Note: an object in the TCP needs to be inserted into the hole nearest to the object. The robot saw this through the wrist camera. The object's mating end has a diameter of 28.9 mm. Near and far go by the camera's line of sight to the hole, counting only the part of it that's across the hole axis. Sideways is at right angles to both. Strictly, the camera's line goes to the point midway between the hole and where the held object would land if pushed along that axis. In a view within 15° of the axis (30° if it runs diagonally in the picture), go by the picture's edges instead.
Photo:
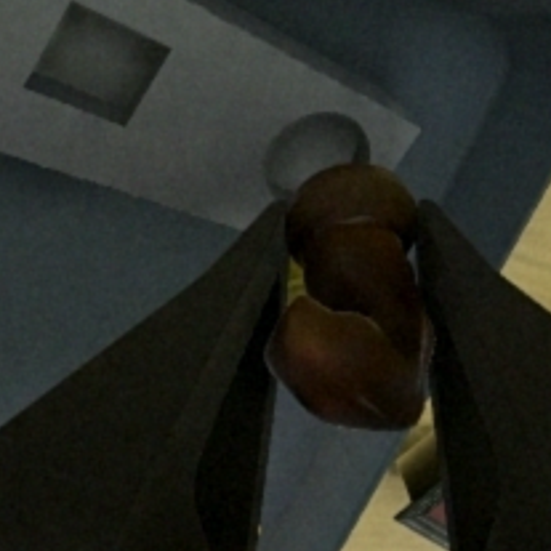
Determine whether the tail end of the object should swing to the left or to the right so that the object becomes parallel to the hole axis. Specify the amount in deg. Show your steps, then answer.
Leading end at (349, 212)
30 mm back along its center line: (370, 328)
If it were straight, that would be at (407, 312)
The difference has a component of 40.3 px to the left
At about 5.87 px/mm, that's 40.3 / 5.87 = 6.9 mm
Its tail end leans asin(6.9 / 30) = 13° that way, so its leading end points to the right
So: Right, 13°
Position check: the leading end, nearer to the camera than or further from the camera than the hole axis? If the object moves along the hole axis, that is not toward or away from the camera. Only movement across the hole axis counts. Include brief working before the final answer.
Leading end at (349, 212), hole at (318, 162)
Gap along the axis ≈ 33.9 mm
Pushed straight in, it lands at (308, 140)
Its miss has a component of 24.5 px nearer to the camera
Scale that way ≈ 3.02 px/mm
Offset = 24.5 / 3.02 = 8.1 mm
So: Nearer
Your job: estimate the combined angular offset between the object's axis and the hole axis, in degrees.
13°
